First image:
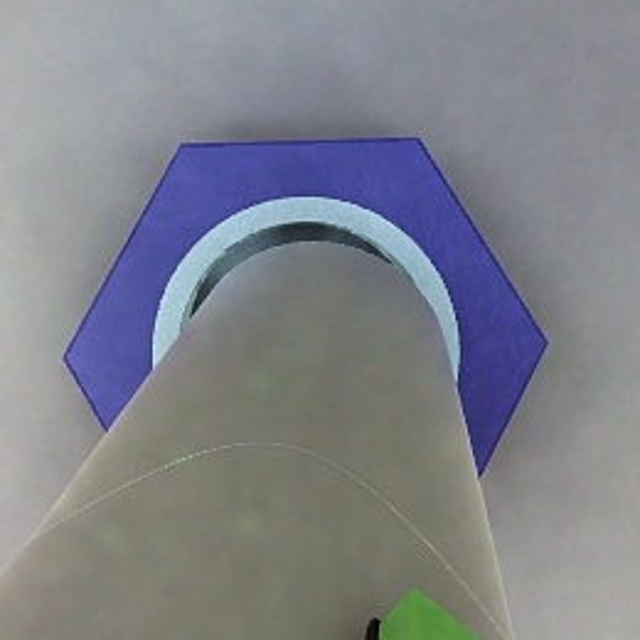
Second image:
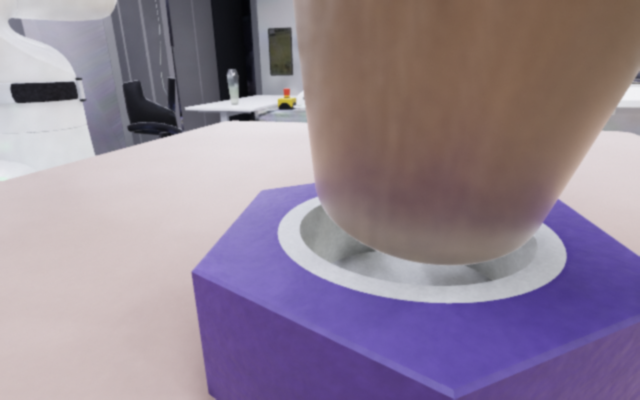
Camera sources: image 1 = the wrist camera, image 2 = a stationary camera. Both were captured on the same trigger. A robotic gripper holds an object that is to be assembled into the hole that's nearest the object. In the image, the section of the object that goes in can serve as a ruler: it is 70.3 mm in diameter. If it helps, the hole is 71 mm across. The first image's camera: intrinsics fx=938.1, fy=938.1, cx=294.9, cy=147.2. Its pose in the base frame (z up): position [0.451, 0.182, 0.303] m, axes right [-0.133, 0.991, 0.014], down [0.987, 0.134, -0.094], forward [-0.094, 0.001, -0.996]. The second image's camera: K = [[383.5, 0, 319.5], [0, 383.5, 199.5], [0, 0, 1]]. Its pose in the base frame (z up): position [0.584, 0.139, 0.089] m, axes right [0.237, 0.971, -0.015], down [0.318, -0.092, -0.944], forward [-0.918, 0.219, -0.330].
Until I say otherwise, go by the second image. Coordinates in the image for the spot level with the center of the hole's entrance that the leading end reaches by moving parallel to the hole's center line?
(420, 224)
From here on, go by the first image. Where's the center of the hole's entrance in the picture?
(306, 350)
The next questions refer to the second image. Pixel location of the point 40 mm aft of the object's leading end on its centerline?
(449, 54)
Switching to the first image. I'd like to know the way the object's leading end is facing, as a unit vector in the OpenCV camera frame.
[0.12, -0.25, 0.96]
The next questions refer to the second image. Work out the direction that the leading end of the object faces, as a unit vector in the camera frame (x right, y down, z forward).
[0.02, 0.76, 0.65]
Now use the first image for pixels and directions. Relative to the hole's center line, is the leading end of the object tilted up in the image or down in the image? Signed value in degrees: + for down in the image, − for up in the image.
-20
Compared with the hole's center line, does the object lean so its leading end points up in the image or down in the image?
Up
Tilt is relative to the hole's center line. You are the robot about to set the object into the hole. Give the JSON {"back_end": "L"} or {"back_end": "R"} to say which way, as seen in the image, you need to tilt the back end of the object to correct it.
{"back_end": "R"}
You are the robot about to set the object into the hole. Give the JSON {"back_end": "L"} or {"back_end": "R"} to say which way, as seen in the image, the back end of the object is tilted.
{"back_end": "L"}
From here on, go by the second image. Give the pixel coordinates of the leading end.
(423, 184)
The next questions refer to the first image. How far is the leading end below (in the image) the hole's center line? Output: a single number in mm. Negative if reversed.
0.6
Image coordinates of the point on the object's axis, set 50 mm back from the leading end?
(295, 469)
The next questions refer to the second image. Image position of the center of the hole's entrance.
(411, 225)
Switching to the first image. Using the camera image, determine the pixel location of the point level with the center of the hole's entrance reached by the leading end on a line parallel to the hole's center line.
(317, 352)
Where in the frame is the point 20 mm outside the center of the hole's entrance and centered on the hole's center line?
(308, 359)
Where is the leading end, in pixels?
(319, 358)
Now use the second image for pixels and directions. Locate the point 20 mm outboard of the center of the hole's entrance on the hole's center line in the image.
(415, 164)
